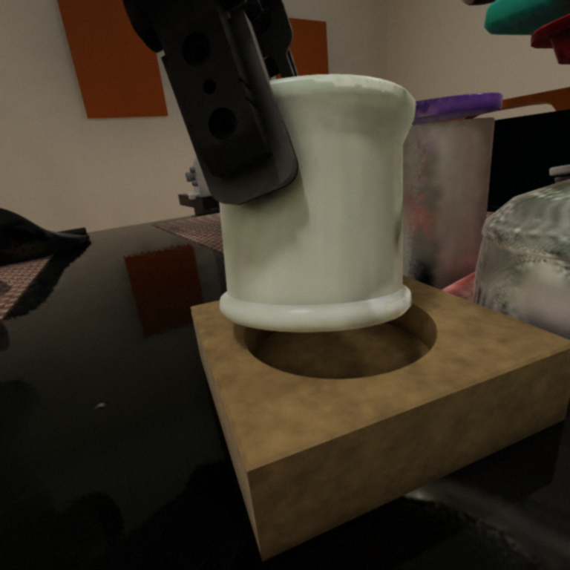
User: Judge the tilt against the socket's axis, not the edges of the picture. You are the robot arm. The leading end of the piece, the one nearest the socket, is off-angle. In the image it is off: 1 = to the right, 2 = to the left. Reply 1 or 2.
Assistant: 2

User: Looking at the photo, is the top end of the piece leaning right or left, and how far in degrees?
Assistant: Right, 1.7°

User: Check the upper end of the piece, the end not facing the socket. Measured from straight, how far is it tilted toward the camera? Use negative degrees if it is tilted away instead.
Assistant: -9.8°

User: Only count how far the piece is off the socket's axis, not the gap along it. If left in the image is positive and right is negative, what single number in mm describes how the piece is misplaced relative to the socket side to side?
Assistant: +7.4 mm

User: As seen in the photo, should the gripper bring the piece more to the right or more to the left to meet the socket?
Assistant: It should bring it more to the right.

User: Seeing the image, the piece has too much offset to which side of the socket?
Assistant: The left
